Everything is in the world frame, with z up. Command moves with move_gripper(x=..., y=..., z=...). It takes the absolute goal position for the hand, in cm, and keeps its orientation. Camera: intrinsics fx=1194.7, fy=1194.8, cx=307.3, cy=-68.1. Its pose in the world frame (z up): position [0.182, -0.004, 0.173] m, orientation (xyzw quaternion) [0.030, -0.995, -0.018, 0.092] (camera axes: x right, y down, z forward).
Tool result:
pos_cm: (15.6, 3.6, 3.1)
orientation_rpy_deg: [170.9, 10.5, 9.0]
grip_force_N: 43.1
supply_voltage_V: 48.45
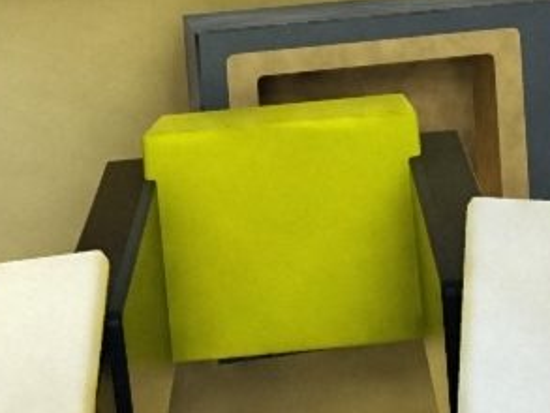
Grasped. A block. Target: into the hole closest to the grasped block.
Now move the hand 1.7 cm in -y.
move_gripper(x=15.6, y=1.9, z=3.1)
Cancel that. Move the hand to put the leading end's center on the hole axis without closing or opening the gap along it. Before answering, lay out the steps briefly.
Now at (15.6, 3.6, 3.1)
Move by (-1.3, -0.5, 0.0)
x: 15.6 - 1.3 = 14.3
y: 3.6 - 0.5 = 3.1
z: 3.1 + 0.0 = 3.1
Answer: move_gripper(x=14.3, y=3.1, z=3.1)
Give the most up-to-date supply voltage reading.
48.45 V
